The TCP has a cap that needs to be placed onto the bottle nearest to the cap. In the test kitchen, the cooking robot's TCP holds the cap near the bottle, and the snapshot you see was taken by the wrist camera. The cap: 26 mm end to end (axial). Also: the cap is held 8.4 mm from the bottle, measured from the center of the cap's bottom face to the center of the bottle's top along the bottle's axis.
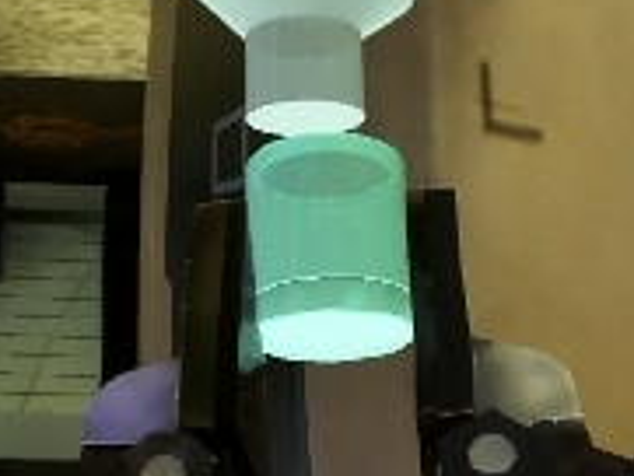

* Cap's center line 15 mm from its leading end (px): [329, 266]
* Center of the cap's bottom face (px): [325, 167]
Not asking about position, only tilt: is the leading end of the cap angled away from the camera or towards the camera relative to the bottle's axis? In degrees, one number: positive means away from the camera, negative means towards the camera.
+12
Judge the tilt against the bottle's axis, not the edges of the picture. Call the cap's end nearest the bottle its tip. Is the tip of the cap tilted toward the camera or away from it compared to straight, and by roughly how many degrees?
Away from the camera, 12°
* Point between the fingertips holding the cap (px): [329, 242]
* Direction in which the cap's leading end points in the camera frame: [-0.08, -0.82, 0.57]
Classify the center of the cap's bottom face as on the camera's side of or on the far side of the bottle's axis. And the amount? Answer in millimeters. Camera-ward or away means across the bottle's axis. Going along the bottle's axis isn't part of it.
3 mm to the camera's side
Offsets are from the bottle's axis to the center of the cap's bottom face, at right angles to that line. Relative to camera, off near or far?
Near
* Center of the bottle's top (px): [305, 119]
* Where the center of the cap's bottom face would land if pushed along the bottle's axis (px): [323, 111]
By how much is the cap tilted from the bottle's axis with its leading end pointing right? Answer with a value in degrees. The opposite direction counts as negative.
0
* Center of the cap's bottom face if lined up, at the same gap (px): [307, 174]
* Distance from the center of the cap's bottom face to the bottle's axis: 4 mm
